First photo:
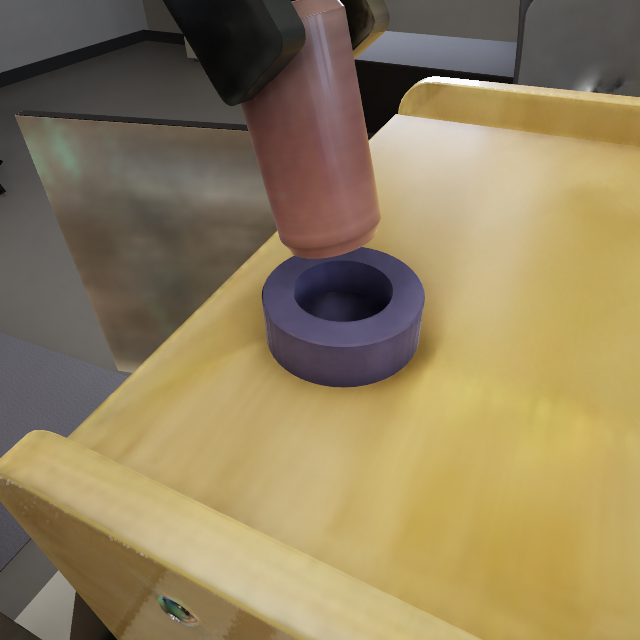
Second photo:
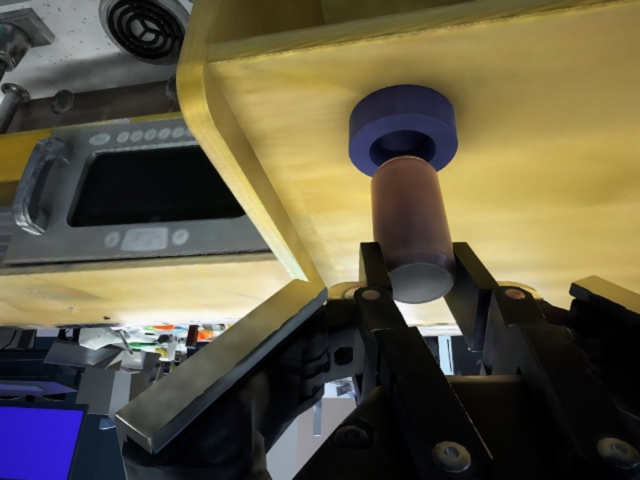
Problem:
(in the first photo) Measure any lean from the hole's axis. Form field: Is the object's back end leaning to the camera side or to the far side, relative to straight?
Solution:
The back end leans 10° to the far side.
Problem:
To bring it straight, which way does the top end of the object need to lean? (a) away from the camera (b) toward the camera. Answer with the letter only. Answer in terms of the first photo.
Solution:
b
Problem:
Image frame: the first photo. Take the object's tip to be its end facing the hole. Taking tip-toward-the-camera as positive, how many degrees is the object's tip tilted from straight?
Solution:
10 degrees
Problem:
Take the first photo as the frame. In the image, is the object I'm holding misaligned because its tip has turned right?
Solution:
Yes
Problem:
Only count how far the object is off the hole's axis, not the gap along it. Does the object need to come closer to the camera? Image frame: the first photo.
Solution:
Yes.
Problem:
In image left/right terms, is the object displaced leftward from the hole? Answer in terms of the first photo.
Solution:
Yes
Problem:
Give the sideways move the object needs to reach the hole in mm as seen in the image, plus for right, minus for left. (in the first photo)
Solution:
+2.7 mm
